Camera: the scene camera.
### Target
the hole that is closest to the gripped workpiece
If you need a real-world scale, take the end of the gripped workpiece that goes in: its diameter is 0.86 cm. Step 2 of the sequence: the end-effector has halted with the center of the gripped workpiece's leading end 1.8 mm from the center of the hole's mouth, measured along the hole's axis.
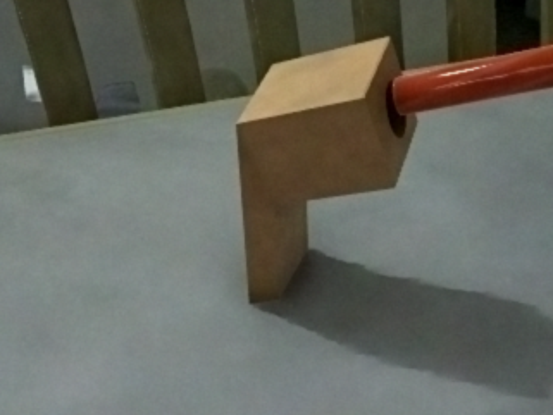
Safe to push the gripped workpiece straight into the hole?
Not yet. Shift the gripped workpiece 2.7 mm down in the image and 2.5 mm away from the camera. Then guide it straight in.
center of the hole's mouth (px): (396, 109)
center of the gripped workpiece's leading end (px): (398, 96)
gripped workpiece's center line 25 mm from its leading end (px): (511, 74)
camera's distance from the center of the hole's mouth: 19.7 cm
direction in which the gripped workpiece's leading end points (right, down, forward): [-0.88, 0.08, 0.47]
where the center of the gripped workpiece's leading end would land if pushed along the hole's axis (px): (390, 98)
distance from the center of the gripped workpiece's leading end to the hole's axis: 3.7 mm
